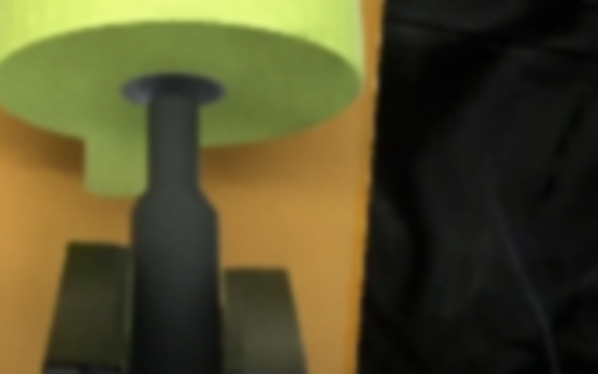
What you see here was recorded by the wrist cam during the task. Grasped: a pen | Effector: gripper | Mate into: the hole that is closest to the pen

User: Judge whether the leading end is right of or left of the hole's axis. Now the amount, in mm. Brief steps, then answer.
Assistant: Leading end at (172, 104), hole at (173, 91)
Gap along the axis ≈ 2.3 mm
Pushed straight in, it lands at (172, 85)
Its miss has a component of 0.2 px left
Scale that way ≈ 8.65 px/mm
Offset = 0.2 / 8.65 = 0.0 mm
=> 0.0 mm
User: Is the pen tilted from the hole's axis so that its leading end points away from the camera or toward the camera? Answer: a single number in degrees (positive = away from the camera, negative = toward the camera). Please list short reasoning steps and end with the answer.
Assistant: If it were straight, the pen would be seen about 71° from end-on
It's seen about 70° from end-on
Its rear end leans 71 - 70 = 1° toward the camera, so its leading end points away from the camera
=> +1
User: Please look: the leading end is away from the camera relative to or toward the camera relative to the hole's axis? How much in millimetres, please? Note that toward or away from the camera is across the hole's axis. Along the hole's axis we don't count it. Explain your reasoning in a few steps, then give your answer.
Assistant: Leading end at (172, 104), hole at (173, 91)
Gap along the axis ≈ 2.3 mm
Pushed straight in, it lands at (172, 85)
Its miss has a component of 5.9 px toward the camera
Scale that way ≈ 2.93 px/mm
Offset = 5.9 / 2.93 = 2.0 mm
=> toward, 2.0 mm
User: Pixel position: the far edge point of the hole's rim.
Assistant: (173, 107)
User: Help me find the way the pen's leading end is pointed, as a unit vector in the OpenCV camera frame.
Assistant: [0.02, -0.90, 0.44]
